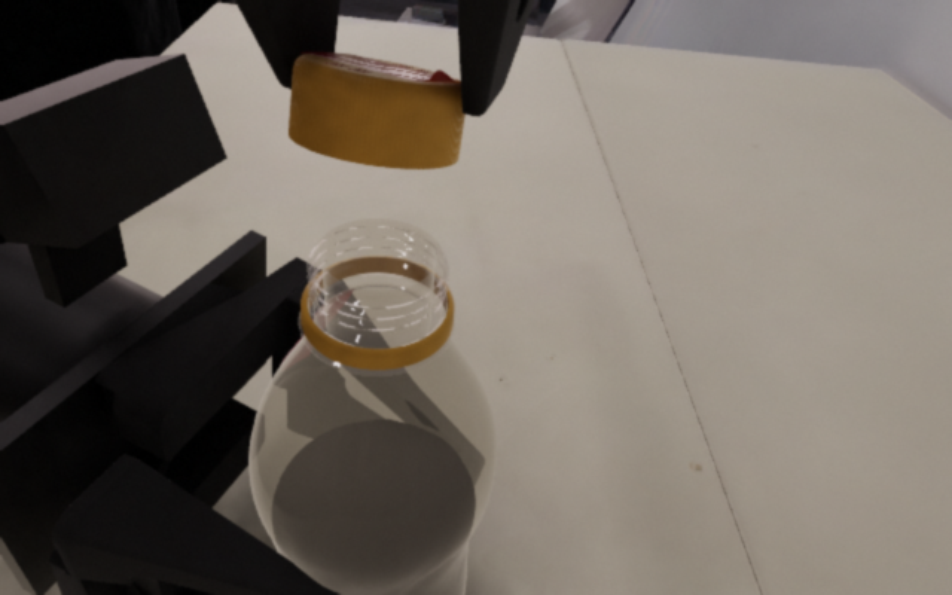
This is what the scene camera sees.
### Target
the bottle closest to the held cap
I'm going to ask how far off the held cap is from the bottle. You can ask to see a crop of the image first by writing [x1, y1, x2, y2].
[160, 10, 560, 410]
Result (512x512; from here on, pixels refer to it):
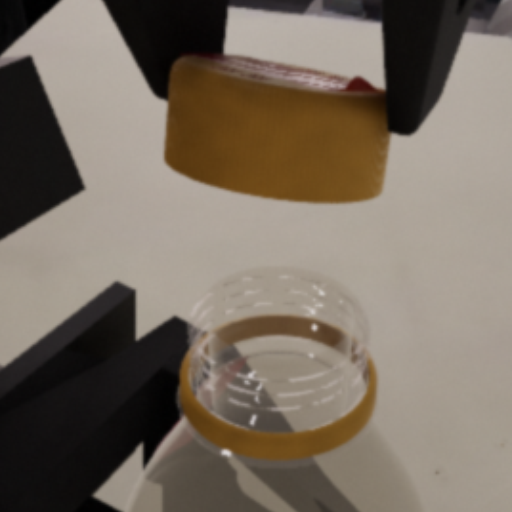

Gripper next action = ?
Swing the held cap's top 6° to the left and 14° toward the viewer, pivoting on its bottom. Shift the held cap 5 mm toward the viewer. Then guide it straight on.
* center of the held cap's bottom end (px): (276, 171)
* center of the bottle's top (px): (281, 310)
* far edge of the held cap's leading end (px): (274, 149)
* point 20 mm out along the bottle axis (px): (281, 190)
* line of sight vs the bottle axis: 53°
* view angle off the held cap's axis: 77°
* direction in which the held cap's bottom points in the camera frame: [-0.17, 0.89, 0.42]
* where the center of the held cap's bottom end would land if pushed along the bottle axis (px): (276, 289)
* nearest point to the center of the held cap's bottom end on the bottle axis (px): (281, 191)
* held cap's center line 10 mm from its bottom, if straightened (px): (276, 101)
